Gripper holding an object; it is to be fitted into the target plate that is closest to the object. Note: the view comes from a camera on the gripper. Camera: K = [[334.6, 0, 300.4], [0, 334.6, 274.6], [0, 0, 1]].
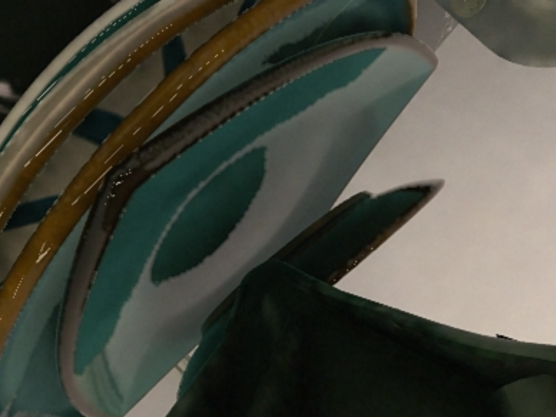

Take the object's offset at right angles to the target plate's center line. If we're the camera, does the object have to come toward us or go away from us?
toward us
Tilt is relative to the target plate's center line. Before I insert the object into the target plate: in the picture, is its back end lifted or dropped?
Dropped
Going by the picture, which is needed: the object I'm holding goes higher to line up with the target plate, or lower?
higher
